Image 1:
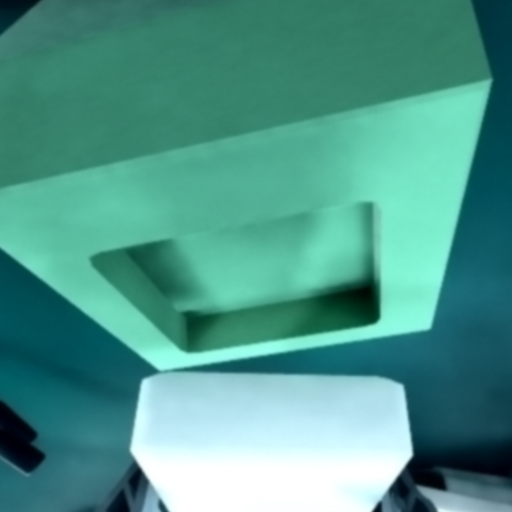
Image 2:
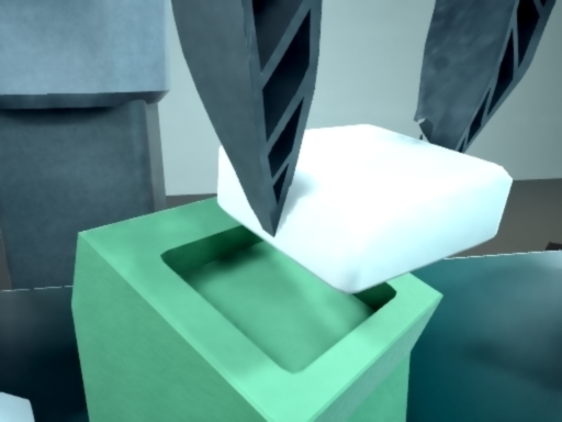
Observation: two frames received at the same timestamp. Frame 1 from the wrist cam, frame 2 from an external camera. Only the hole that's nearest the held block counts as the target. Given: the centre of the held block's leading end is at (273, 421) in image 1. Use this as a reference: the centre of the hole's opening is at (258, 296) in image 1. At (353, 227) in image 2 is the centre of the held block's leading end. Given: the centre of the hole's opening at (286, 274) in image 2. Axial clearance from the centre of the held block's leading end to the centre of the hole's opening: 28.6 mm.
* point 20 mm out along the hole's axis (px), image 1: (264, 371)
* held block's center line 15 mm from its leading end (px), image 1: (272, 475)
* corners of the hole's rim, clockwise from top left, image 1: (81, 255), (381, 197), (380, 324), (185, 354)
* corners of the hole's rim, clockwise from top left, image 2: (155, 254), (282, 211), (400, 292), (292, 378)
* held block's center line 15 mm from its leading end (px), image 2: (362, 174)
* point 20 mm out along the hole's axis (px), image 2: (305, 222)
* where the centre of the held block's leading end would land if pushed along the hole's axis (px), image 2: (319, 305)
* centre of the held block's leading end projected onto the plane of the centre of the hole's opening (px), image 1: (264, 323)
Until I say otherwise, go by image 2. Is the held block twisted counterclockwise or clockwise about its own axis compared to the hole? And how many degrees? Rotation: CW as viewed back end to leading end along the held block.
13.6° clockwise
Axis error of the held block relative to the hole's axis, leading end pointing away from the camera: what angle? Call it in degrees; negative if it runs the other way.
-2.8
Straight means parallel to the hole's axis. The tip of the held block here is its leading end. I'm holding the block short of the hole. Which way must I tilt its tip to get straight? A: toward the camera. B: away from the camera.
B
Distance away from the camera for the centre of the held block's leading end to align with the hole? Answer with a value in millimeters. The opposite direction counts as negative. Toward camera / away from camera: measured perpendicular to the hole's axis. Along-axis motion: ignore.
+8
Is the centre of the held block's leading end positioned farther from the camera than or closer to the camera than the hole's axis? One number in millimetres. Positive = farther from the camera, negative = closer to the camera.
-8
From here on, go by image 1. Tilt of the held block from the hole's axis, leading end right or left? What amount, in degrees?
5.0° right
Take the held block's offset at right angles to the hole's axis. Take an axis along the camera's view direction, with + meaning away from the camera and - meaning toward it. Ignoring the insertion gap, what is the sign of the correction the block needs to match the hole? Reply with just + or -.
-
